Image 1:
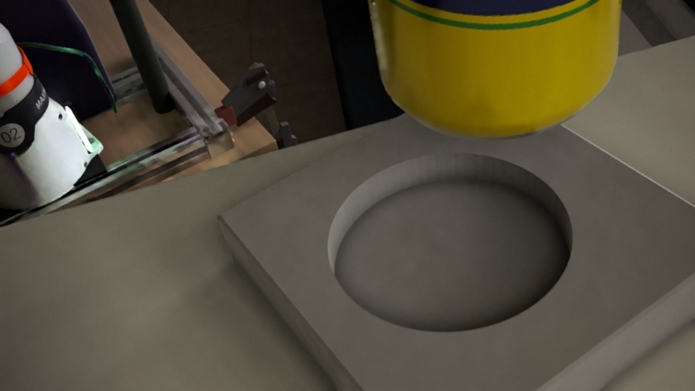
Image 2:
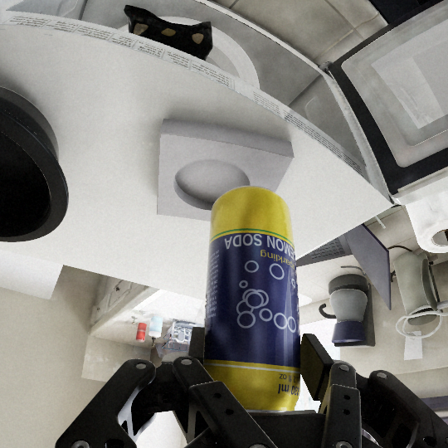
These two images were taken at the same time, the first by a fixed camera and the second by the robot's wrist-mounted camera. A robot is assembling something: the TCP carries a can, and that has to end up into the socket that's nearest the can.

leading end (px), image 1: [495, 81]
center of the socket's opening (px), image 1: [446, 232]
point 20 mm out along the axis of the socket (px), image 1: [441, 176]
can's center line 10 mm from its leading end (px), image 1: [494, 48]
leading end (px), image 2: [250, 208]
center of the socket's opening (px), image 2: [211, 186]
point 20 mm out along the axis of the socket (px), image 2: [210, 204]
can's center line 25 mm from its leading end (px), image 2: [251, 235]
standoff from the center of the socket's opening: 27.1 mm
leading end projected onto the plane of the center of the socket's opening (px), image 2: [249, 183]
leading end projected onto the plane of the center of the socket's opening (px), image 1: [497, 159]
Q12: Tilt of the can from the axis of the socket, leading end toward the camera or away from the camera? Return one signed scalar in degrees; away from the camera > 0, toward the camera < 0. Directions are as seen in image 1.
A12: -1.3
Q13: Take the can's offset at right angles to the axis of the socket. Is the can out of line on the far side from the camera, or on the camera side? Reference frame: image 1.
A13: On the far side from the camera, 27.4 mm.
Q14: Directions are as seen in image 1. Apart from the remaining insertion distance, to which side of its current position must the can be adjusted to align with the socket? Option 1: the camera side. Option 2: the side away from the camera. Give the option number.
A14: 1
